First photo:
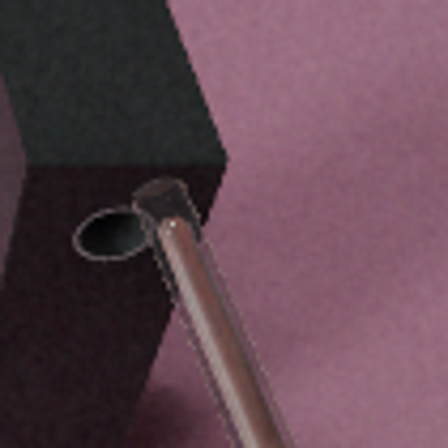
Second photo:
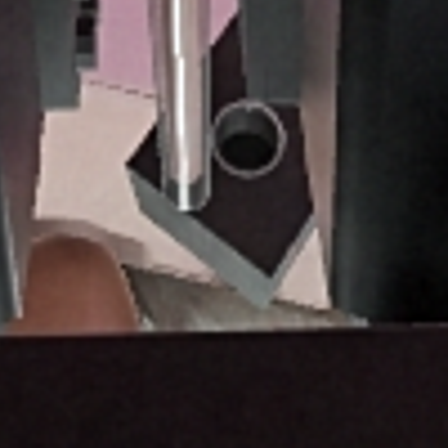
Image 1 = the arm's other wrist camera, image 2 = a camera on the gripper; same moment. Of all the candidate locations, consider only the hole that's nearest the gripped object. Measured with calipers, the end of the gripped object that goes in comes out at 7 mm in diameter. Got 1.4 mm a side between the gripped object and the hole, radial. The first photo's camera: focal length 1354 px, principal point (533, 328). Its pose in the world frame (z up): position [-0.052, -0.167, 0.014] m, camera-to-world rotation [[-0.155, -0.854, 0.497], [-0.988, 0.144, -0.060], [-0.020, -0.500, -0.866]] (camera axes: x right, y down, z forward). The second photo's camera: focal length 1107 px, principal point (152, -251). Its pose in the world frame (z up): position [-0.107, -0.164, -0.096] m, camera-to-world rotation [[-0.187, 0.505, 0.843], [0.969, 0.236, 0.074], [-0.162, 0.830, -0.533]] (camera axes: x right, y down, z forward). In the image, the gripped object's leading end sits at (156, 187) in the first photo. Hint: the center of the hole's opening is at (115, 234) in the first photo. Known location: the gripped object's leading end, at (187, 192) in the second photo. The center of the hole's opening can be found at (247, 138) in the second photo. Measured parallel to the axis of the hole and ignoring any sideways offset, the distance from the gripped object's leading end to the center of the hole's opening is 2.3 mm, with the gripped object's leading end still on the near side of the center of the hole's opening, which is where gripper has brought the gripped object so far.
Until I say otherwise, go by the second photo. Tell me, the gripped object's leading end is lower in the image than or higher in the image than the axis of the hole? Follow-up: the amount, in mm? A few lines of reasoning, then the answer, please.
Leading end at (187, 192), hole at (247, 138)
Gap along the axis ≈ 2.3 mm
Pushed straight in, it lands at (187, 195)
Its miss has a component of 56.7 px down in the image
Scale that way ≈ 7.01 px/mm
Offset = 56.7 / 7.01 = 8.1 mm
Final answer: 8.1 mm lower
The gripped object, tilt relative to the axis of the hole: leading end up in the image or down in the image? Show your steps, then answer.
Leading end at (187, 192)
30 mm back along its center line: (181, 70)
If it were straight, that would be at (180, 140)
The difference has a component of 73.0 px up in the image
At about 8.06 px/mm, that's 73.0 / 8.06 = 9.1 mm
Its tail end leans asin(9.1 / 30) = 18° that way, so its leading end points down in the image
Final answer: down
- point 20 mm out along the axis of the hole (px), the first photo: (153, 351)
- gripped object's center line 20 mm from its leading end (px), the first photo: (213, 323)
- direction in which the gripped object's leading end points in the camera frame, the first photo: [-0.42, -0.89, 0.18]
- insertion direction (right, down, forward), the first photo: [-0.39, -0.79, 0.47]
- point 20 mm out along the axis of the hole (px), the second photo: (249, 100)
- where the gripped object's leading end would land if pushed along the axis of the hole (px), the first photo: (151, 174)
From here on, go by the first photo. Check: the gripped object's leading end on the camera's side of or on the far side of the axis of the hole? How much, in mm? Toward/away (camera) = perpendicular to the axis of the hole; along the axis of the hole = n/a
10.0 mm to the camera's side
